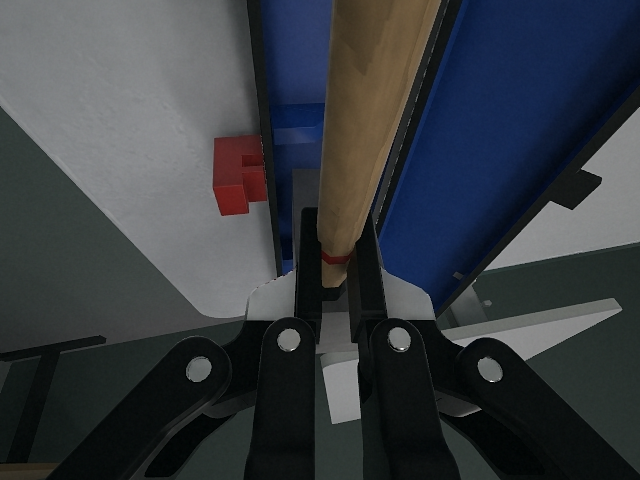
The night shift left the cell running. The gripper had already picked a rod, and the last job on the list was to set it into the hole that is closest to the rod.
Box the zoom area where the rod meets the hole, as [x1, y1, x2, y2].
[250, 210, 380, 340]
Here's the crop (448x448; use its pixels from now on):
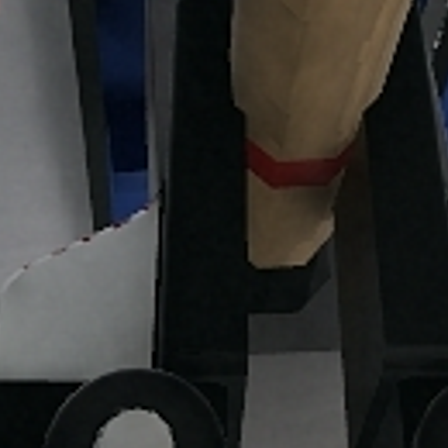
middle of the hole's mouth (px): (266,257)
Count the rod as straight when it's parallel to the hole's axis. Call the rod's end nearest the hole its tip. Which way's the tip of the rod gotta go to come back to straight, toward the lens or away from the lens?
Toward
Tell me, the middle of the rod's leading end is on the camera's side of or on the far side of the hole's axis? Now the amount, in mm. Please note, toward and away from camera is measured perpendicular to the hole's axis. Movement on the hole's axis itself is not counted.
0 mm
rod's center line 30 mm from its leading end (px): (300,91)
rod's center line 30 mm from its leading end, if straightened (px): (307,46)
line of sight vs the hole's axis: 28 degrees
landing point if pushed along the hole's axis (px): (267,257)
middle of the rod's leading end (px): (275,217)
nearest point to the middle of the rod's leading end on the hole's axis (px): (274,216)
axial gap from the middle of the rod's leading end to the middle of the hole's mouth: 10 mm
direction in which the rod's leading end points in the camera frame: [-0.04, 0.46, 0.89]
